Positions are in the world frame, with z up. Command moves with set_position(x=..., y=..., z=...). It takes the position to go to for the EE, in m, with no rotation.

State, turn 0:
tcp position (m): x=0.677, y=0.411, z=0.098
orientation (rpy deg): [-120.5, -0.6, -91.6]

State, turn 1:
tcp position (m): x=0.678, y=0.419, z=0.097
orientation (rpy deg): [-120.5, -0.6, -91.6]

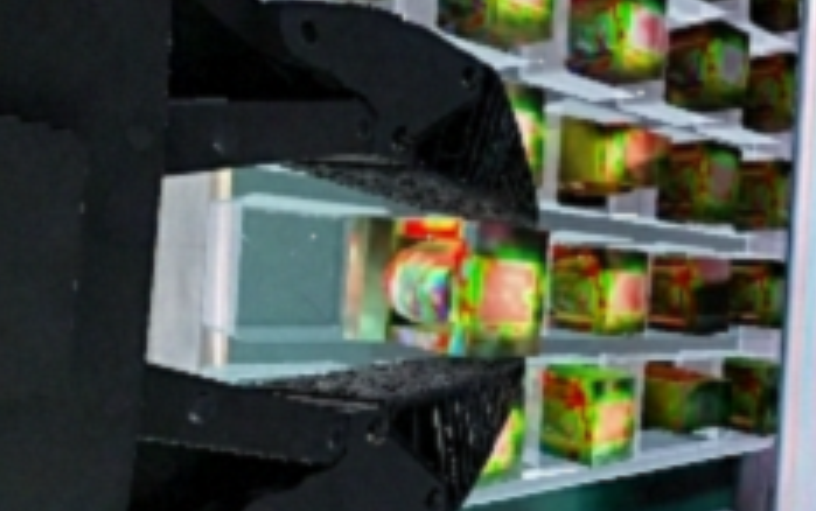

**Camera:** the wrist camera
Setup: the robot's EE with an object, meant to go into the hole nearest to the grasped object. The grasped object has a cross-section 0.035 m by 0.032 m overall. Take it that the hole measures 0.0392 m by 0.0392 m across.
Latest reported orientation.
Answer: [-120.5, -0.6, -91.6]

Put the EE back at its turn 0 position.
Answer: set_position(x=0.677, y=0.411, z=0.098)

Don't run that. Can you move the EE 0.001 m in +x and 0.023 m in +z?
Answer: set_position(x=0.679, y=0.419, z=0.120)
